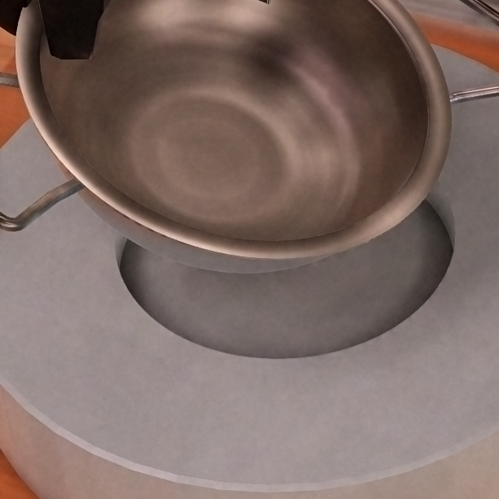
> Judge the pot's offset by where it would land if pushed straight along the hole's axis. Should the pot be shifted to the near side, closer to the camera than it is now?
Yes

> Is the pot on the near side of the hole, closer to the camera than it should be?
No

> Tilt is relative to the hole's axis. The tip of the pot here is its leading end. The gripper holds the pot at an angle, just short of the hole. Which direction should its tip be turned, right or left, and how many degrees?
Right, 16 degrees

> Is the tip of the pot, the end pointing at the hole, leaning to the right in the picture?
No

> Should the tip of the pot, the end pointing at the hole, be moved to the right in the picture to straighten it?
Yes

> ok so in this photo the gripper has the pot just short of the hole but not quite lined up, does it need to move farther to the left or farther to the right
farther to the right

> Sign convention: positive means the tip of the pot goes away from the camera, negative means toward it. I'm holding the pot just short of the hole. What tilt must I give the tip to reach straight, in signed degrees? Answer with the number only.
-9

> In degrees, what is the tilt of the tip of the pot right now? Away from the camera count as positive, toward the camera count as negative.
+9°
